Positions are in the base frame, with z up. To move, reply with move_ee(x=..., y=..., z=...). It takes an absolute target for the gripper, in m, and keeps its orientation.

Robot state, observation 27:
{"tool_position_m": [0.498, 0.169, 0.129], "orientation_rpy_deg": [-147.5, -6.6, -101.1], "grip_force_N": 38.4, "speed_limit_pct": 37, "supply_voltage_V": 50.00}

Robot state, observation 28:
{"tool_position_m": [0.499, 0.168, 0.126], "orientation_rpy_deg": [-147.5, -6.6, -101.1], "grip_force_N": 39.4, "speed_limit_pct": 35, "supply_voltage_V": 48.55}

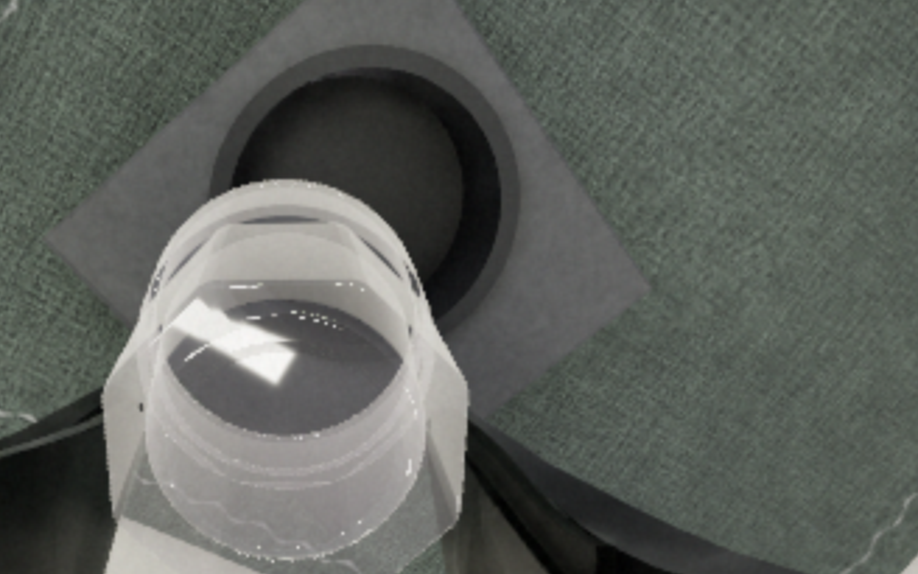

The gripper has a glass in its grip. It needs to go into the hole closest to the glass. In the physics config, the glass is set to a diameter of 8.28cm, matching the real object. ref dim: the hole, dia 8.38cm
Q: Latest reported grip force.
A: 39.4 N
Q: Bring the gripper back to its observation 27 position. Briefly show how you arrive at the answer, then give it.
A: Now at [0.499, 0.168, 0.126]
Move by [-0.001, 0.001, 0.003]
x: 0.499 - 0.001 = 0.498
y: 0.168 + 0.001 = 0.169
z: 0.126 + 0.003 = 0.129
=> move_ee(x=0.498, y=0.169, z=0.129)
